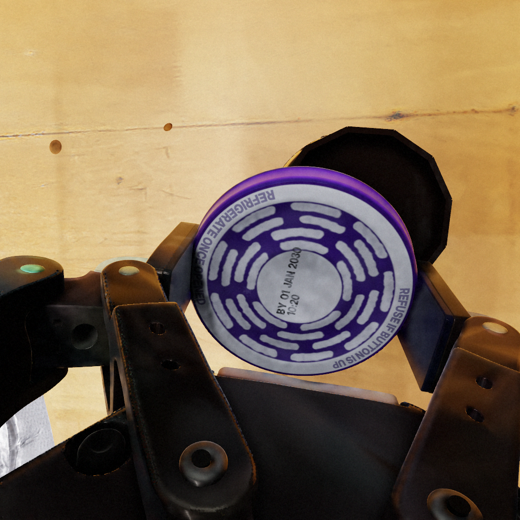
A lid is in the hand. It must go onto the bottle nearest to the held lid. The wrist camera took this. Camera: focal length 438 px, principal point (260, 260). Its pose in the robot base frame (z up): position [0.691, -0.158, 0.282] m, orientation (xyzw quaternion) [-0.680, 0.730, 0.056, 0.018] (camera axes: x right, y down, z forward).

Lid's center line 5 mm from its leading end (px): (299, 282)

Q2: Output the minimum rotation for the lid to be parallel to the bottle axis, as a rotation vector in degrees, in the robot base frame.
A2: [3, 24, 0]
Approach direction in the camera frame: [0.10, -0.06, 0.99]

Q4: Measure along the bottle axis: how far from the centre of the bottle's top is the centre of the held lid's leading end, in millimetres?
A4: Hard to tell from nearly end-on: roughly 15 to 31 mm. A side view would settle it.
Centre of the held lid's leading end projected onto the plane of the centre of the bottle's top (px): (300, 269)

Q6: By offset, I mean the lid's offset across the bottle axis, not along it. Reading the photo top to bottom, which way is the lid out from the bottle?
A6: Toward the bottom
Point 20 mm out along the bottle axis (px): (369, 211)

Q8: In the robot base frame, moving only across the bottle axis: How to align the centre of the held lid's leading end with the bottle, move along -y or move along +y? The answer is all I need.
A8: -y

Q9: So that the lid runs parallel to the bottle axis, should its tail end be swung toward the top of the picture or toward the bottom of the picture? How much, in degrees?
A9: Up, 24°
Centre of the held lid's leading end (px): (299, 274)
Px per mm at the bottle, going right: 3.0

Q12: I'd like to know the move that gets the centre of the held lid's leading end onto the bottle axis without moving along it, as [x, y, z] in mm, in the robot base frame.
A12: [17.1, -21.7, 0.0]
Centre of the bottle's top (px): (361, 214)
